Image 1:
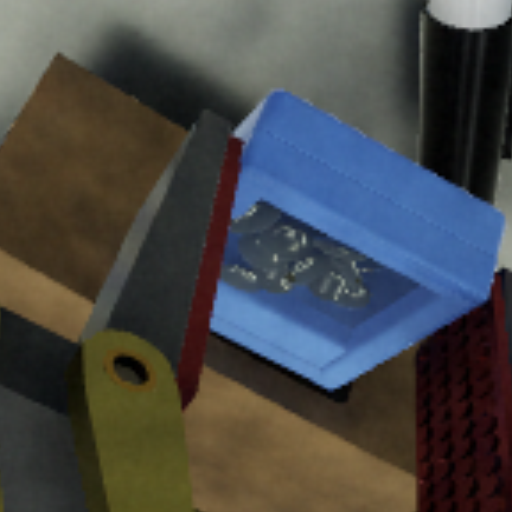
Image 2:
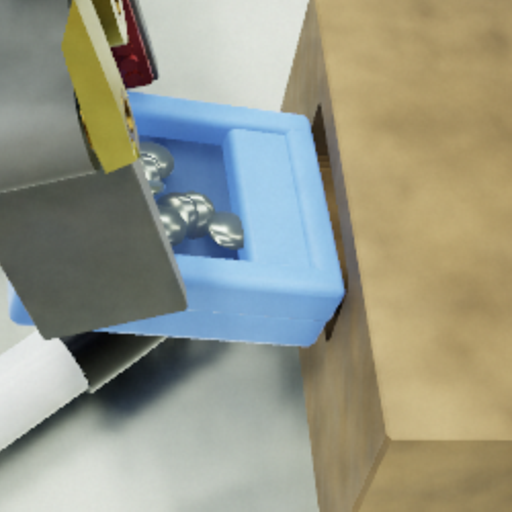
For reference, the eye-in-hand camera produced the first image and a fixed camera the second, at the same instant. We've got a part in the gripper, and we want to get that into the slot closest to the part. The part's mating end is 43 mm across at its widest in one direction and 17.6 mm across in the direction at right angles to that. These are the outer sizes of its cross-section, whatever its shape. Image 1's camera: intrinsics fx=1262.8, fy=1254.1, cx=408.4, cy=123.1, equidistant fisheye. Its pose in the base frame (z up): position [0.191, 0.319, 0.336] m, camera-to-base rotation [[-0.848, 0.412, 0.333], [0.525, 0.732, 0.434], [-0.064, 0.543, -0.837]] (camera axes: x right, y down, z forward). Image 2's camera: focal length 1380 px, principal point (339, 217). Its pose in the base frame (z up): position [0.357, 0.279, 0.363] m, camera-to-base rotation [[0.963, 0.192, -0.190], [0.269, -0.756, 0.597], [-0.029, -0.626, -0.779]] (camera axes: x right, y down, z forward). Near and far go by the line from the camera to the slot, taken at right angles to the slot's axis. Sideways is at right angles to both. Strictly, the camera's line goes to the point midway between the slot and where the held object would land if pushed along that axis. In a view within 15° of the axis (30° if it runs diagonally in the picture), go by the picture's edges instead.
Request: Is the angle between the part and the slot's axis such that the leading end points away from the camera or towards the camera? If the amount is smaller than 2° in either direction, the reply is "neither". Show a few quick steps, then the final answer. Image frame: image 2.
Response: If it were straight, the part would be seen about 77° from end-on
It's seen about 70° from end-on
Its tail end leans 77 - 70 = 7° towards the camera, so its leading end points away from the camera
=> away
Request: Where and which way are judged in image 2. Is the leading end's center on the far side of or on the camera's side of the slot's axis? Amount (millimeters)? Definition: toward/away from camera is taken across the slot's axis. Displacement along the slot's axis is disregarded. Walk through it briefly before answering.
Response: Image 2: leading end at (313, 229), slot at (323, 219)
Image 1: leading end at (245, 304), slot at (258, 312)
Let g be the gap along the axis, d the offset away from image 2's camera, and s the offset downward in image 2
s ≈ 1.8 mm
In image 2 it looks 1.7 mm out along the axis: 0.97 g + 0.23 d = 1.7
In image 1 it looks -0.8 mm out along the axis: 0.61 g + 0.76 d + 0.21 s = -0.8
Solving: g = 2.6 mm, d = -3.7 mm
=> 3.7 mm to the camera's side
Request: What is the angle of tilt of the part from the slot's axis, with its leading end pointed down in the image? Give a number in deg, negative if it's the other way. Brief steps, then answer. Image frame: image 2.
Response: Leading end at (313, 229)
20 mm back along its center line: (207, 217)
If it were straight, that would be at (204, 224)
The difference has a component of 7.2 px up in the image
At about 5.63 px/mm, that's 7.2 / 5.63 = 1.3 mm
Its tail end leans asin(1.3 / 20) = 4° that way, so its leading end points down in the image
=> 4
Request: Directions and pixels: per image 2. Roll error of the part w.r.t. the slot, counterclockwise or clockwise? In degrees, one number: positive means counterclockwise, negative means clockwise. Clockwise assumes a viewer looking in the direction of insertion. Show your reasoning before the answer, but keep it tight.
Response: Across its leading end, its midline runs from (296, 143) to (332, 324)
Matched to the slot, that would run from (297, 141) to (331, 325)
So it's rolled about 1° counterclockwise
=> 1
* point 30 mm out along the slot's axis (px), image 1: (341, 241)
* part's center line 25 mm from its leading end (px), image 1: (302, 258)
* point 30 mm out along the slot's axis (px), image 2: (161, 212)
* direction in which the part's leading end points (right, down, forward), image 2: [0.93, 0.10, 0.36]
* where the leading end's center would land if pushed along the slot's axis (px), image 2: (327, 229)
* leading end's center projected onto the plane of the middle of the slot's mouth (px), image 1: (238, 310)
